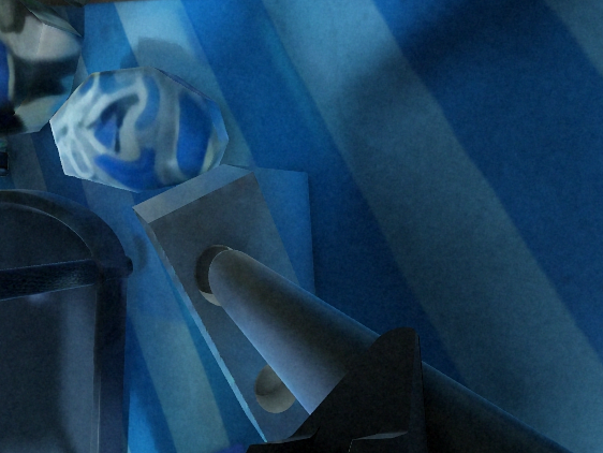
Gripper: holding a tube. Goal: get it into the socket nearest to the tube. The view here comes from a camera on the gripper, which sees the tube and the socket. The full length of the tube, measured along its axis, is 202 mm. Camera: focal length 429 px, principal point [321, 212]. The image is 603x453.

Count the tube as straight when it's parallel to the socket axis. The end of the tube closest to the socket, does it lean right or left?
It leans right.
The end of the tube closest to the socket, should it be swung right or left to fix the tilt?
It should be swung left.
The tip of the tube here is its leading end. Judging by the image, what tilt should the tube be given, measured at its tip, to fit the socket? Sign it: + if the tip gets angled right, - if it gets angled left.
-7°
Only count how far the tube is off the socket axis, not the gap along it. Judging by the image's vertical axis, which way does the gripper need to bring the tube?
Down
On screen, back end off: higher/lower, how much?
Higher, 7°
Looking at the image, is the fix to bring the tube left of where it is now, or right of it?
The fix is to bring it left.
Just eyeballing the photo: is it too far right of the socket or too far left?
It's too far right.
